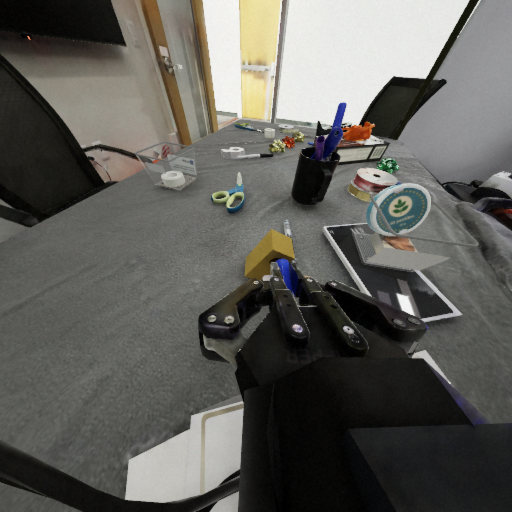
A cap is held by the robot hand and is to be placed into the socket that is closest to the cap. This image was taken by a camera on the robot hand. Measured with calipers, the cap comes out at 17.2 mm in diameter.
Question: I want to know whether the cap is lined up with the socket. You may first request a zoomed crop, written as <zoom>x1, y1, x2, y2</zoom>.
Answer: <zoom>230, 230, 330, 330</zoom>
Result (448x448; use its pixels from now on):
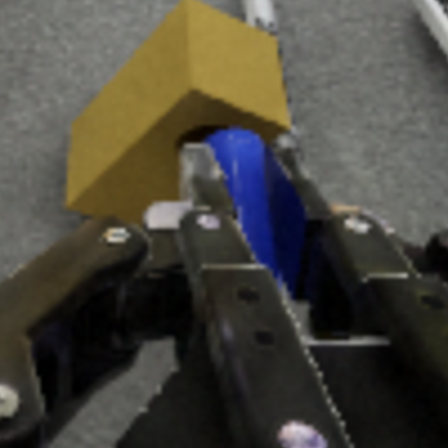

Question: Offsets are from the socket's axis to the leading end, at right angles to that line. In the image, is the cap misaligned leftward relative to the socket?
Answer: No

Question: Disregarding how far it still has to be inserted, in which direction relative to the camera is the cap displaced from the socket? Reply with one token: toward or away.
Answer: toward

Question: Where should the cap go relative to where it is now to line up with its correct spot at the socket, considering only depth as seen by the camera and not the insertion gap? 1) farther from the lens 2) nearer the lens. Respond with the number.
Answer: 1

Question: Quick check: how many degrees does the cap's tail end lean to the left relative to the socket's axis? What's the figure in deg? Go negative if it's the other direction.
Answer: -0.8

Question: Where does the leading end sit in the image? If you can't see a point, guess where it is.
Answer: (231, 146)

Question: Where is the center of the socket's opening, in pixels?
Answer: (208, 145)

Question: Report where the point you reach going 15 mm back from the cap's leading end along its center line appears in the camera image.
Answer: (236, 192)

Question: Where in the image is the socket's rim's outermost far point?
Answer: (210, 163)

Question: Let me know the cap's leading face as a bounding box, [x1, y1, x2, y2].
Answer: [200, 127, 263, 163]

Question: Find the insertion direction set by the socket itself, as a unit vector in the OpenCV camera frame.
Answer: [0.03, -0.79, 0.62]

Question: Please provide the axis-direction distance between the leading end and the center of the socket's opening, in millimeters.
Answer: 6

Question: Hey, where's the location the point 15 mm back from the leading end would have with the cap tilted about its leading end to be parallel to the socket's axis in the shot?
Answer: (236, 192)
